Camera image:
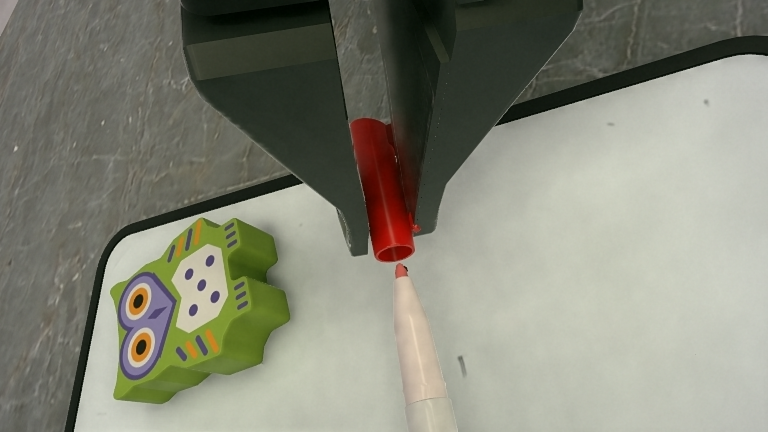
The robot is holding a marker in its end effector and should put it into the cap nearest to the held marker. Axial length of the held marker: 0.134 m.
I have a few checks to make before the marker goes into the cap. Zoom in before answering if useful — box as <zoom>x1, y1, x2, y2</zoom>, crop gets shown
<zoom>270, 210, 470, 410</zoom>
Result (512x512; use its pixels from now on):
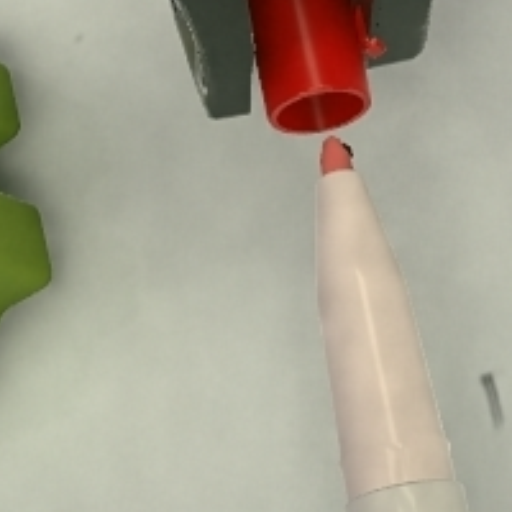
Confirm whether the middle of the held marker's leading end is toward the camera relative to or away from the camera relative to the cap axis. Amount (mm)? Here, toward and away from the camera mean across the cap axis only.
toward, 7 mm
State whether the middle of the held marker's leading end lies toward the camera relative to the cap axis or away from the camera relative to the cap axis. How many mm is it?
toward, 7 mm
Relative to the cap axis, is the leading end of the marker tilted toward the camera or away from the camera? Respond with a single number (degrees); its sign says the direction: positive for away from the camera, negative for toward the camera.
1
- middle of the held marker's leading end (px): (331, 137)
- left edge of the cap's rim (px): (276, 121)
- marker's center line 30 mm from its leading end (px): (397, 462)
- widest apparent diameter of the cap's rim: 89 px
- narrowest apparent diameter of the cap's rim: 36 px
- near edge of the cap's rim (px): (316, 93)
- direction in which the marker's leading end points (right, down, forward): [-0.17, -0.86, 0.49]
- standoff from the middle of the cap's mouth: 6 mm
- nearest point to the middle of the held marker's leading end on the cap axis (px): (331, 165)
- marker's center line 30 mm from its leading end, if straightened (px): (400, 463)
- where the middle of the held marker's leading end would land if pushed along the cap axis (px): (320, 82)
